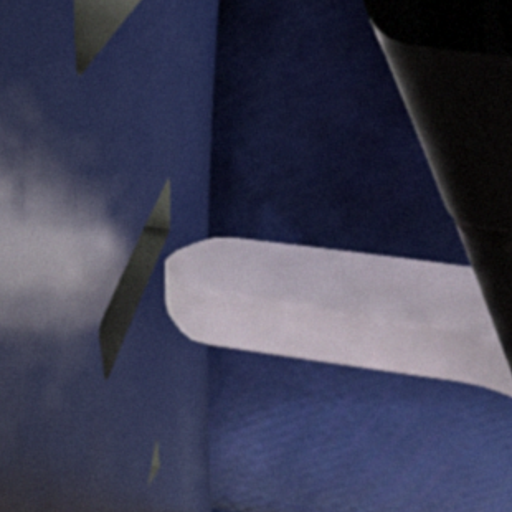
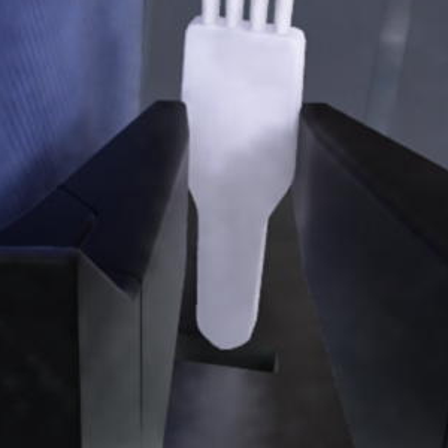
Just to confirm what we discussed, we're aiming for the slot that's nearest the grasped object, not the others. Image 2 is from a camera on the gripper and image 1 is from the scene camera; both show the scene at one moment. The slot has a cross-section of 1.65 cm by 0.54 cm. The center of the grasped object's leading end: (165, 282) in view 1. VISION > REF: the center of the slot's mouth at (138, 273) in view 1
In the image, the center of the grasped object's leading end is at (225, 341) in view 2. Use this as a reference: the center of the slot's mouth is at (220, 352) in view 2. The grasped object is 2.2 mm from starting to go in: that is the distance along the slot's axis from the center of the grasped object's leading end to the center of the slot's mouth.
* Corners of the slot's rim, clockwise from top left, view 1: (169, 174), (170, 230), (105, 385), (97, 328)
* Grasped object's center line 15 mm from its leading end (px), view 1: (377, 310)
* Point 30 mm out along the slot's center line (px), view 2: (235, 172)
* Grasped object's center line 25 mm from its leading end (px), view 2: (234, 194)
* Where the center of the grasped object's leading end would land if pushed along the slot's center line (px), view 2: (224, 353)
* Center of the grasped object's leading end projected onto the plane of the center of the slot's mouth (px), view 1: (135, 277)
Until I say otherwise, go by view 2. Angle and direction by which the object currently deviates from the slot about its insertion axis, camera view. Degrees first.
11° clockwise
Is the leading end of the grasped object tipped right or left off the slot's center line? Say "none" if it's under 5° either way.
none
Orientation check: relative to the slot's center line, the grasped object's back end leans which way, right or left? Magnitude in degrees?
1° left
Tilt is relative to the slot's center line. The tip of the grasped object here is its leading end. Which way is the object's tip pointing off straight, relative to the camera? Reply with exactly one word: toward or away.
away
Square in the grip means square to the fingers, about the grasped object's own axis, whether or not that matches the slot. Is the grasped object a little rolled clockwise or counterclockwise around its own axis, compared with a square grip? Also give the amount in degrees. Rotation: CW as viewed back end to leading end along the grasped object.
19° clockwise
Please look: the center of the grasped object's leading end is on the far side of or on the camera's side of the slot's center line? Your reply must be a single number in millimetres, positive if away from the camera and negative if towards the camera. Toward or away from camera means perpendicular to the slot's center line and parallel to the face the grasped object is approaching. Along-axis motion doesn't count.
-0.1
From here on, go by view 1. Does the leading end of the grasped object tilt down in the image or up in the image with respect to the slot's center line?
Down
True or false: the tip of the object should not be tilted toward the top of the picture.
False
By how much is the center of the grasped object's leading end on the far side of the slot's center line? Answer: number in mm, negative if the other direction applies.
-0.4
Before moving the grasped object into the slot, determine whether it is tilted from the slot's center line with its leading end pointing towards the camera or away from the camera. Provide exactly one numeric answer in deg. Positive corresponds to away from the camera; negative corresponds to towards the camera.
1
